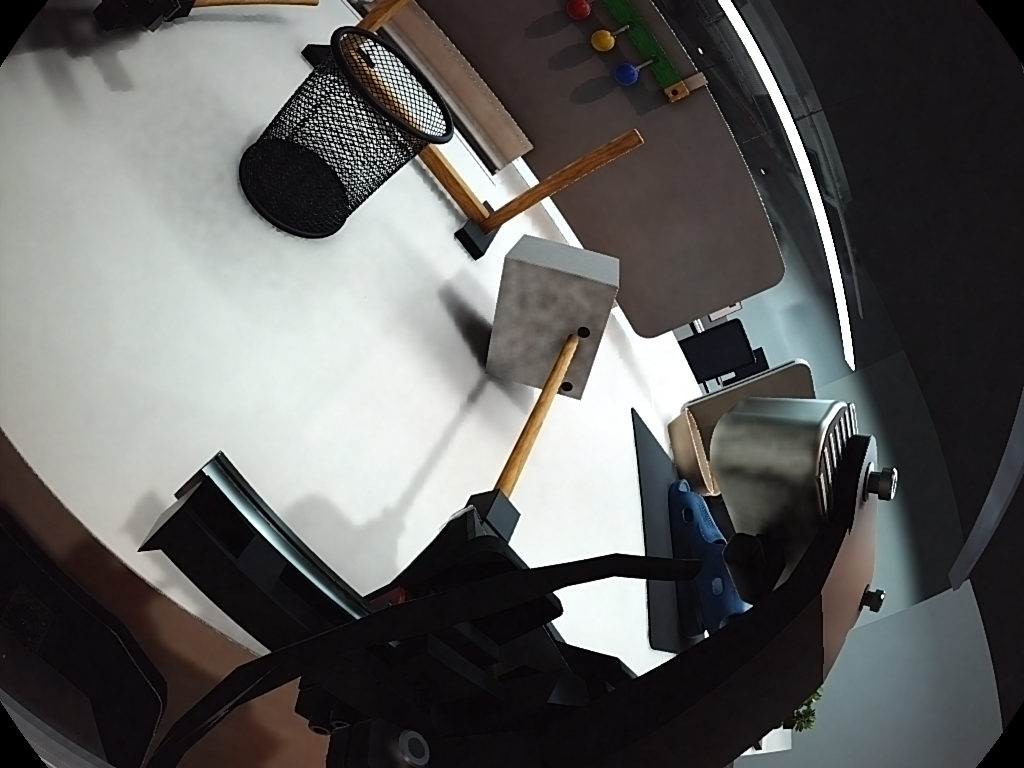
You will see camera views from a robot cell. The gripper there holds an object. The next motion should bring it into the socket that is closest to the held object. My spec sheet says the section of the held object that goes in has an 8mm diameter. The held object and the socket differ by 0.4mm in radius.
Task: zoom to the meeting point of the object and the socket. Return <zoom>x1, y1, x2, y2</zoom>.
<zoom>530, 290, 630, 390</zoom>
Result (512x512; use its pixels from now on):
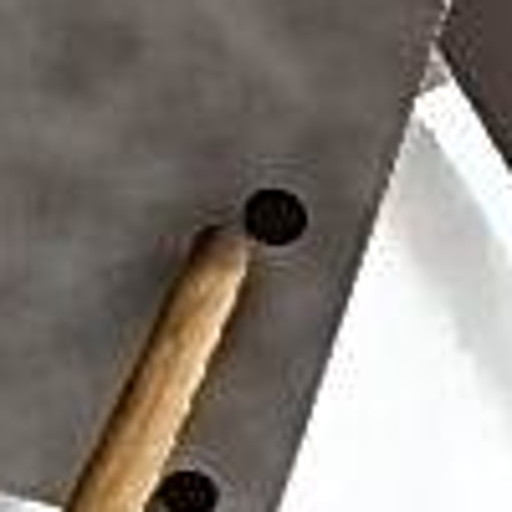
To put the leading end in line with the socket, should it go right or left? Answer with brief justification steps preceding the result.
Leading end at [223, 247], socket at [274, 217]
Gap along the axis ≈ 1.7 mm
Pushed straight in, it lands at [224, 241]
Its miss has a component of 43.8 px left
Scale that way ≈ 7.28 px/mm
Offset = 43.8 / 7.28 = 6.0 mm
=> right
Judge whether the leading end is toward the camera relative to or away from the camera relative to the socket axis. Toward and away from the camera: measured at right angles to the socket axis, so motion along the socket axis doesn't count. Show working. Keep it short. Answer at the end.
Leading end at [223, 247], socket at [274, 217]
Gap along the axis ≈ 1.7 mm
Pushed straight in, it lands at [224, 241]
Its miss has a component of 34.4 px away from the camera
Scale that way ≈ 6.43 px/mm
Offset = 34.4 / 6.43 = 5.3 mm
=> away
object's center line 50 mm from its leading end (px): [139, 431]
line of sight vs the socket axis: 27 deg
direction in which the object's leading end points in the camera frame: [0.32, -0.52, 0.79]
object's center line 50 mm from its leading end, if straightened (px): [176, 445]
